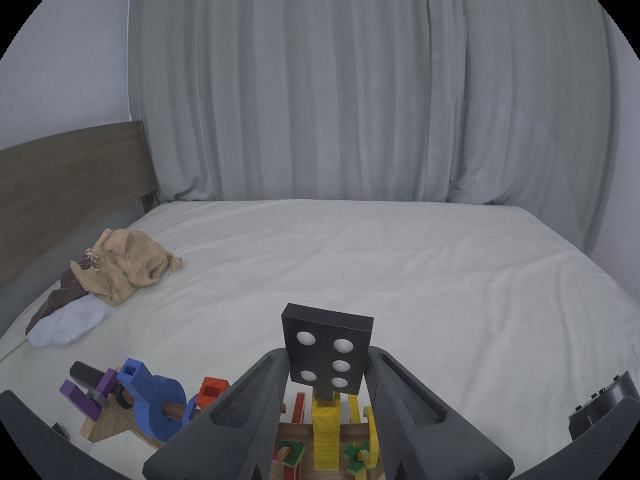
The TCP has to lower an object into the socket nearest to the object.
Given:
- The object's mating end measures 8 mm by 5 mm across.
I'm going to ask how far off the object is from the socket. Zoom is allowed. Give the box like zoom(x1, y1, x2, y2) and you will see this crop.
zoom(280, 350, 380, 450)
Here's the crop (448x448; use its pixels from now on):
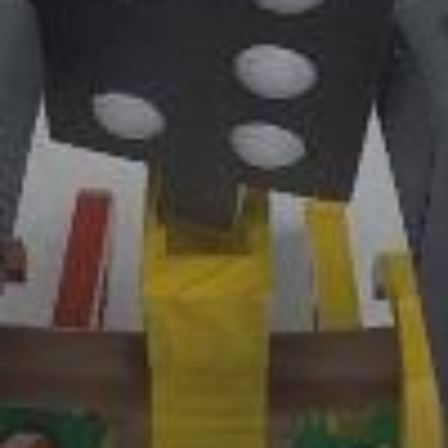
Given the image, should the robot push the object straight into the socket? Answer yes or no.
No. Turn the object 14 degrees counterclockwise, as seen from its top. Then push it straight in.
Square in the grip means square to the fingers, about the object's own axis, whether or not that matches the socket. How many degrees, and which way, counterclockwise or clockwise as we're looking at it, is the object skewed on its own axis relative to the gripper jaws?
15 degrees clockwise
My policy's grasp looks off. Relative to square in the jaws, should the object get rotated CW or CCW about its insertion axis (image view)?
CCW
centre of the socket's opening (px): [207, 226]
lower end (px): [203, 216]
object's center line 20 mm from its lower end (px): [205, 122]
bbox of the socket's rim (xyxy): [159, 199, 253, 253]
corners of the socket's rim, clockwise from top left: [162, 199], [252, 199], [253, 253], [159, 253]
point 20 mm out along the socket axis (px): [204, 135]
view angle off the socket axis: 28 degrees
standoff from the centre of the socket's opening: 3.2 mm
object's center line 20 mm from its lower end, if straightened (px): [199, 120]
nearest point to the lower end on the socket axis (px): [206, 213]
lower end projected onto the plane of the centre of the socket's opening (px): [203, 228]
